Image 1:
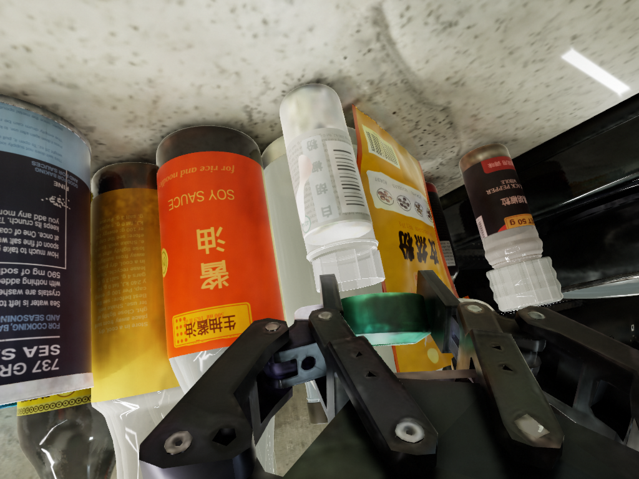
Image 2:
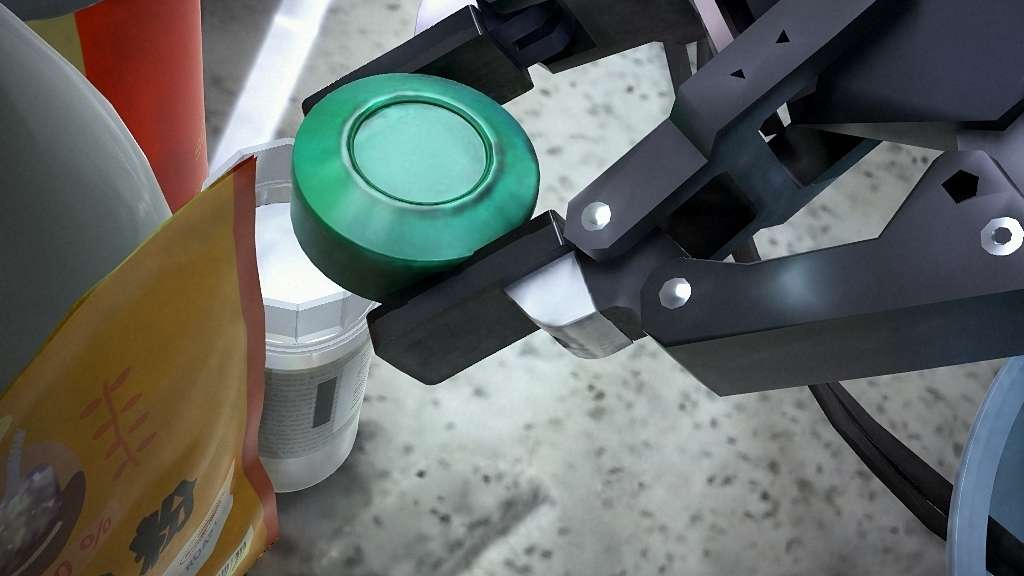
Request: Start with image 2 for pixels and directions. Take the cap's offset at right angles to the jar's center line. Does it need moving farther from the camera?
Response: Yes.

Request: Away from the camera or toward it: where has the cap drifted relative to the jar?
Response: Toward it

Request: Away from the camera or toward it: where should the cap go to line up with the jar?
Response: Away from it

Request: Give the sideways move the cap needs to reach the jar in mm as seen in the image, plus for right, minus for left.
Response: -20.1 mm

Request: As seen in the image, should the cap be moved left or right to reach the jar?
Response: Left

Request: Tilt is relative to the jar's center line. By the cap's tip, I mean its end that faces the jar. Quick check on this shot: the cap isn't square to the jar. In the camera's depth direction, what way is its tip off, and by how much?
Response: Toward the camera, 8°
